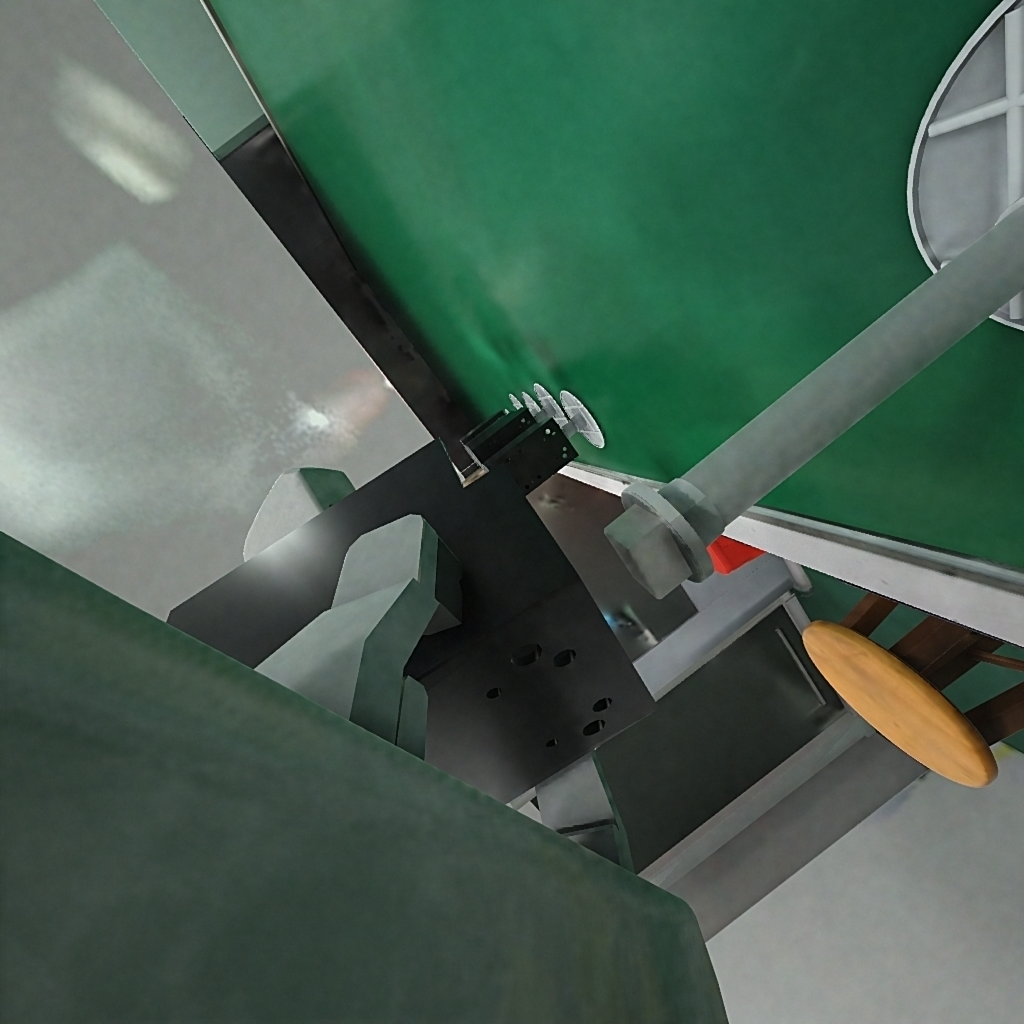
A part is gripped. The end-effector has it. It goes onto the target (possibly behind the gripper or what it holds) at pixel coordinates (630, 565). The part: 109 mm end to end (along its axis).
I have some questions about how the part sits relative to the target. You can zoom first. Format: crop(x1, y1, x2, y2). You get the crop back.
crop(330, 420, 690, 780)
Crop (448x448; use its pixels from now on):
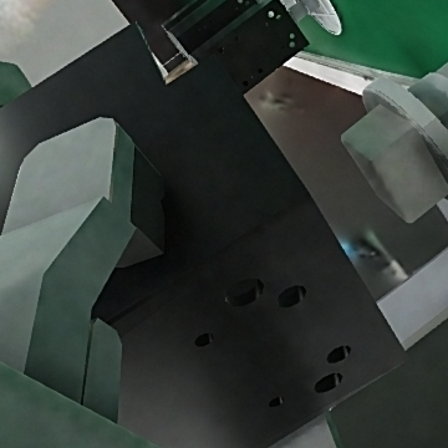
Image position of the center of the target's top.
(373, 181)
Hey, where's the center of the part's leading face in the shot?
(316, 211)
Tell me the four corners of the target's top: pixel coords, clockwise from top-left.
(336, 134), (369, 162), (411, 229), (376, 196)
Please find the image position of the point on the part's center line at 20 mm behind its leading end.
(232, 264)
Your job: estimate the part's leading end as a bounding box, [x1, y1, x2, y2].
[214, 53, 411, 360]
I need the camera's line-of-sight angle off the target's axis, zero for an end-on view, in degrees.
82.2
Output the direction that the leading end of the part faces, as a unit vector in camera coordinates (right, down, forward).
[0.84, -0.54, -0.02]
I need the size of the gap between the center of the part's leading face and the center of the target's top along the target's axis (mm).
12.2
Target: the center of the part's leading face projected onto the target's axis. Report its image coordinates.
(322, 219)
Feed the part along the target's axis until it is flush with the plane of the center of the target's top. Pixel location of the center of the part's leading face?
(364, 174)
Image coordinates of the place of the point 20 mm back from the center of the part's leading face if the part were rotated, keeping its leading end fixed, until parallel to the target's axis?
(237, 272)
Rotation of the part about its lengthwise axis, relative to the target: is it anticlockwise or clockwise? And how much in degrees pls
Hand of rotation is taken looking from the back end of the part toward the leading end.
11.9 degrees clockwise
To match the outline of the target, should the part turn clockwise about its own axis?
no
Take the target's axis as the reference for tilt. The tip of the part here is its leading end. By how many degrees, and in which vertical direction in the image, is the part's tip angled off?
5.0° down
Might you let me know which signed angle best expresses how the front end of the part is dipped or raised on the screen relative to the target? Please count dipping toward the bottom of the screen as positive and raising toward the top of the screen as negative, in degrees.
+5.0°
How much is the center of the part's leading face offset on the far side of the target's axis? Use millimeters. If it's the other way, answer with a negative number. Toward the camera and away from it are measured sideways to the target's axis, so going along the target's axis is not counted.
4.5
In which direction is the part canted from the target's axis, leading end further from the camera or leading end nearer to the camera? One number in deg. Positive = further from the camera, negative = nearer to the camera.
-0.5
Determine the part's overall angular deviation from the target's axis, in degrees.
5.0
